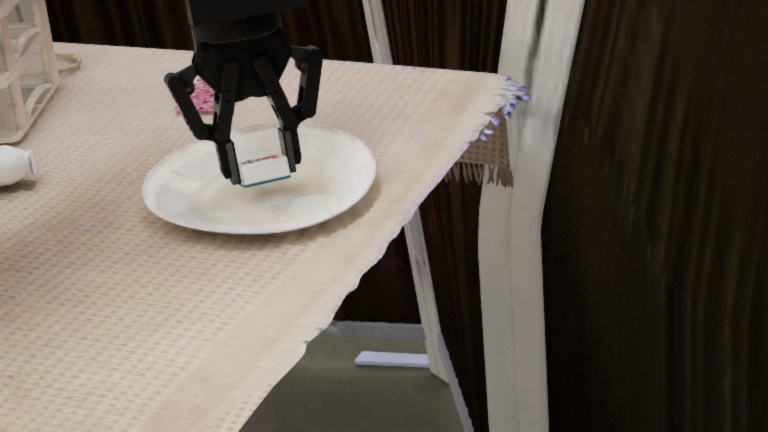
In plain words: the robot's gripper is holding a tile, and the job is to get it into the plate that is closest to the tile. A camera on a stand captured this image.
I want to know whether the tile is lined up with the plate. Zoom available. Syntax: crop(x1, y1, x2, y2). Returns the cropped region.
crop(0, 0, 380, 380)
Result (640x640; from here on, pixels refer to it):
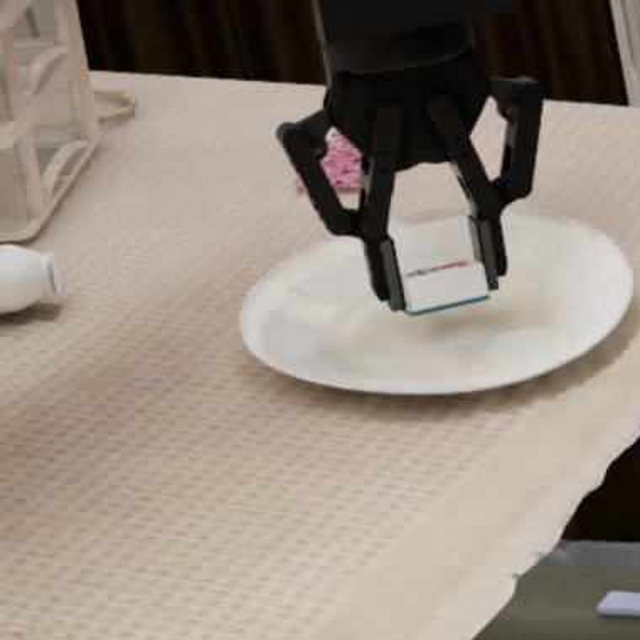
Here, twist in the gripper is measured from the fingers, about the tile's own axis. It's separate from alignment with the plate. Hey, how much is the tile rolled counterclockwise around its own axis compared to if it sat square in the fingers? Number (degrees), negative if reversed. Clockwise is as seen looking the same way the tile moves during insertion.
0
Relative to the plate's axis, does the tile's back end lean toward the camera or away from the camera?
away
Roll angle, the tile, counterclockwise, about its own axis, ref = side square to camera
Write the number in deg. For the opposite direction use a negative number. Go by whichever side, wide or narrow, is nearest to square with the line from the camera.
+9
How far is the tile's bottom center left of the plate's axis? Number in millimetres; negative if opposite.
-1.9
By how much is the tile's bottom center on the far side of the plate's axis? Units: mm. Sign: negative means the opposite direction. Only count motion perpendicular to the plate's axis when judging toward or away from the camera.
-0.4
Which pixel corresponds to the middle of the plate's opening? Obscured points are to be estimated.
(442, 314)
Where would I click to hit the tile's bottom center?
(445, 304)
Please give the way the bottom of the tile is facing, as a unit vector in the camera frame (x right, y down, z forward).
[0.19, 0.97, 0.17]
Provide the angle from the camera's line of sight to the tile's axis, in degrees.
82°
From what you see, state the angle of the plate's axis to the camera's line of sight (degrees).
65°
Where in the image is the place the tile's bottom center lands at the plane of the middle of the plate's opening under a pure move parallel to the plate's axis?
(446, 314)
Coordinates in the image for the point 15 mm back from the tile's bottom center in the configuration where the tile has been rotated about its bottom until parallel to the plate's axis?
(441, 278)
